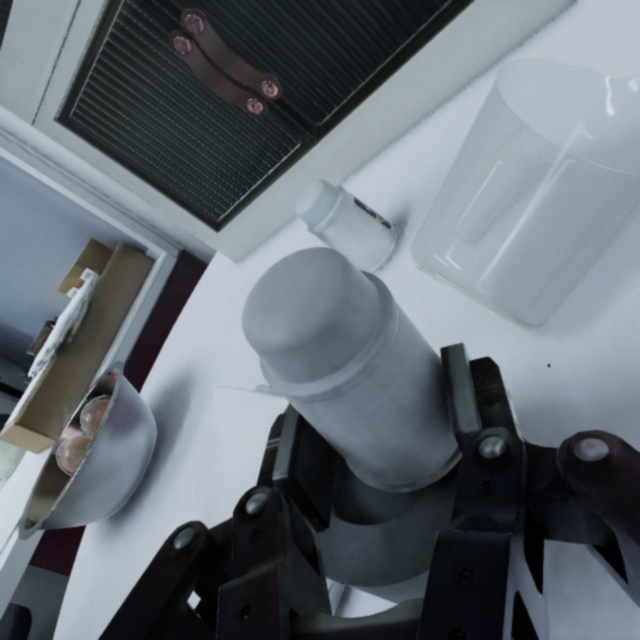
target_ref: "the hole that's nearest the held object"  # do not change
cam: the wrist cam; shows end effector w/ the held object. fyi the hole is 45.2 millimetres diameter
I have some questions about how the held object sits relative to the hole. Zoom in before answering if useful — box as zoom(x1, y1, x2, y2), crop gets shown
zoom(240, 250, 590, 600)
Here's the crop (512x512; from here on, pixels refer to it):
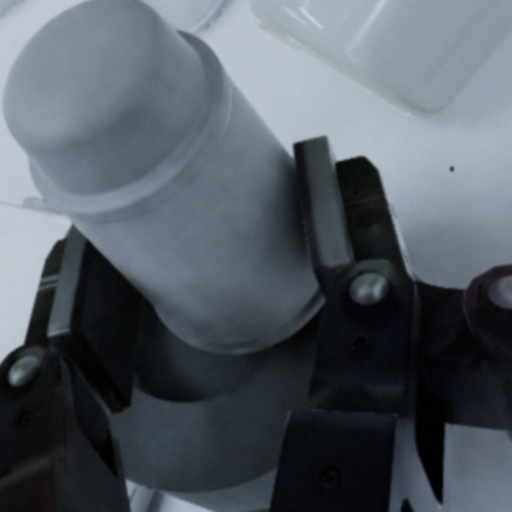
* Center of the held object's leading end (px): [242, 255]
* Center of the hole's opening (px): [189, 294]
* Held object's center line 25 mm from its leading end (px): [192, 198]
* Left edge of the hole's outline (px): [98, 311]
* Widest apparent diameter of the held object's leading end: 205 px
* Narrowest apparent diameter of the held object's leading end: 174 px
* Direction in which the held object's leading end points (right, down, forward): [0.50, 0.58, 0.65]
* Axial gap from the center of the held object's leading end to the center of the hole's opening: 2.3 mm
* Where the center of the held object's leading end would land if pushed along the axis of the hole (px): [246, 259]
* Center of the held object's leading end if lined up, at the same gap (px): [185, 291]
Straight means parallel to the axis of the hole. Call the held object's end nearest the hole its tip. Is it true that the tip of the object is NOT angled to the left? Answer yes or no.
yes
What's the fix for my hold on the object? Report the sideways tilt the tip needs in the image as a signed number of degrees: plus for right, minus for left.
-3°
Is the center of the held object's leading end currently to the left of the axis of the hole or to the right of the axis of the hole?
Right
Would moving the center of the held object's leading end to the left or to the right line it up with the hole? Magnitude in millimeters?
13.7 mm left
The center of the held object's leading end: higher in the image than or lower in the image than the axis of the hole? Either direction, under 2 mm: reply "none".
Higher
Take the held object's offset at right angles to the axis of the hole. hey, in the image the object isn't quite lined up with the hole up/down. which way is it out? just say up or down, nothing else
up
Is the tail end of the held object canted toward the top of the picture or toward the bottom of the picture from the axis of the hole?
Up
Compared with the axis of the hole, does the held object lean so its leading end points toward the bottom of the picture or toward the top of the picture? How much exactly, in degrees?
5° down
